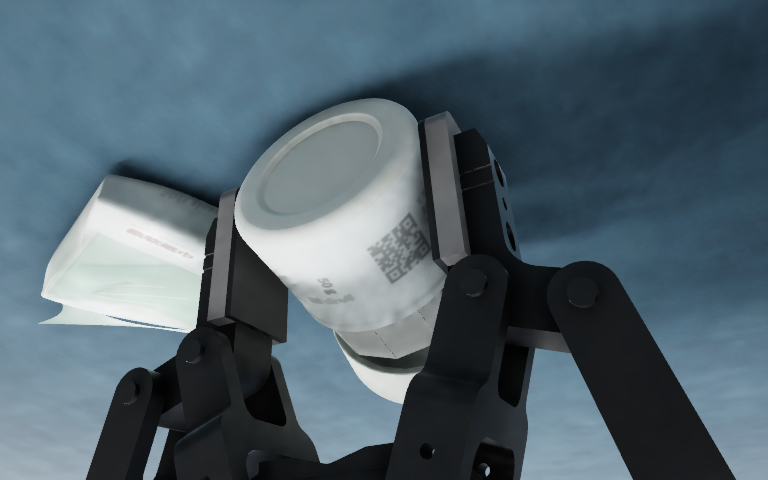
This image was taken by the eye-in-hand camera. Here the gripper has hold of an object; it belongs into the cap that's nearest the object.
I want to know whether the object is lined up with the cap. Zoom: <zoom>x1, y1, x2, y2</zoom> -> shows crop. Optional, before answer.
<zoom>320, 100, 640, 420</zoom>
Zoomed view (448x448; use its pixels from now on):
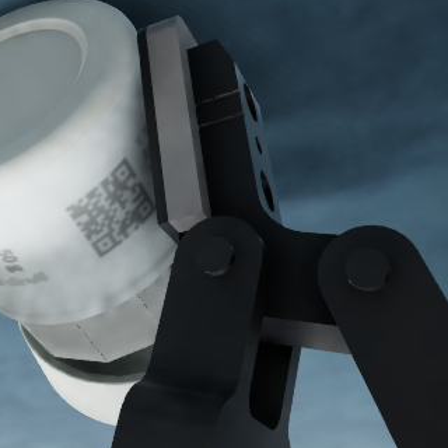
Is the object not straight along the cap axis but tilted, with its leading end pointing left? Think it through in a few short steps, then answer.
Leading end at (119, 261)
30 mm back along its center line: (50, 162)
If it were straight, that would be at (73, 164)
The difference has a component of 20.4 px left
At about 5.62 px/mm, that's 20.4 / 5.62 = 3.6 mm
Its back end leans asin(3.6 / 30) = 7° that way, so its leading end points right
=> No
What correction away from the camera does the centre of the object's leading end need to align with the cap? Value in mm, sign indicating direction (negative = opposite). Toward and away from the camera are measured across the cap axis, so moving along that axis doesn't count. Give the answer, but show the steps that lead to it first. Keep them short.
Leading end at (119, 261), cap at (130, 272)
Gap along the axis ≈ 6.7 mm
Pushed straight in, it lands at (128, 280)
Its miss has a component of 6.3 px closer to the camera
Scale that way ≈ 3.79 px/mm
Offset = 6.3 / 3.79 = 1.7 mm
=> 1.7
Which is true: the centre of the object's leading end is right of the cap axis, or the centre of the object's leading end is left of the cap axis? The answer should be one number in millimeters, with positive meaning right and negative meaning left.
-1.0
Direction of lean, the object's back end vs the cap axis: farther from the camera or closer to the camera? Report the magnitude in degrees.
Farther, 7 degrees
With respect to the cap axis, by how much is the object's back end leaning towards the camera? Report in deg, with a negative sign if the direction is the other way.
-7
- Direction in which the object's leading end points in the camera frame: [0.44, 0.64, 0.63]
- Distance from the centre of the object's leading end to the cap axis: 2.0 mm
